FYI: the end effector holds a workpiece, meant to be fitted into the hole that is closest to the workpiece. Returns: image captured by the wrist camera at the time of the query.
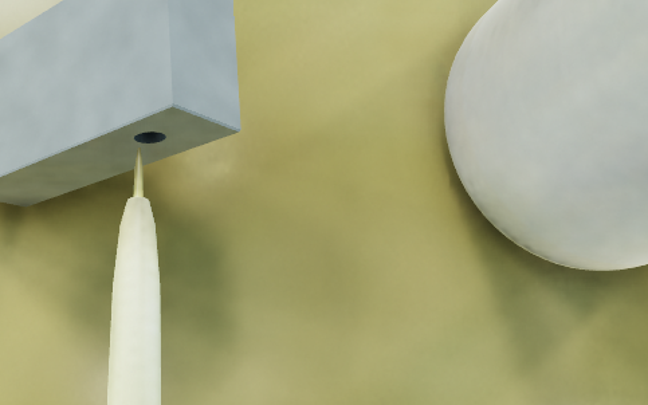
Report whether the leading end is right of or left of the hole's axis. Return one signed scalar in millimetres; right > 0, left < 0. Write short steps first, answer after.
Leading end at (139, 148), hole at (150, 137)
Gap along the axis ≈ 3.9 mm
Pushed straight in, it lands at (138, 132)
Its miss has a component of 11.3 px left
Scale that way ≈ 3.98 px/mm
Offset = 11.3 / 3.98 = 2.8 mm
So: -2.8

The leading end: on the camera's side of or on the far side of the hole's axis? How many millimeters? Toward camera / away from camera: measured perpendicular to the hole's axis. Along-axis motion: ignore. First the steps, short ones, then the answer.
Leading end at (139, 148), hole at (150, 137)
Gap along the axis ≈ 3.9 mm
Pushed straight in, it lands at (138, 132)
Its miss has a component of 5.3 px towards the camera
Scale that way ≈ 1.43 px/mm
Offset = 5.3 / 1.43 = 3.7 mm
So: 3.7 mm to the camera's side

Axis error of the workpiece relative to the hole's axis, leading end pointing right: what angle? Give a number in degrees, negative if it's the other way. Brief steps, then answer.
Leading end at (139, 148)
50 mm back along its center line: (135, 342)
If it were straight, that would be at (147, 348)
The difference has a component of 11.7 px left
At about 4.26 px/mm, that's 11.7 / 4.26 = 2.7 mm
Its tail end leans asin(2.7 / 50) = 3° that way, so its leading end points right
So: 3

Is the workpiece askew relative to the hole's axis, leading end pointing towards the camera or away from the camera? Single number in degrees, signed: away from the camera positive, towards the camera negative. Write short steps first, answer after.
If it were straight, the workpiece would be seen about 70° from end-on
It's seen about 60° from end-on
Its tail end leans 70 - 60 = 10° towards the camera, so its leading end points away from the camera
So: 10
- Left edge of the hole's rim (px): (133, 138)
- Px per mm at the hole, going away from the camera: 1.4
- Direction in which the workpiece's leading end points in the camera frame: [0.01, -0.96, 0.30]
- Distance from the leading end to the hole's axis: 4.7 mm
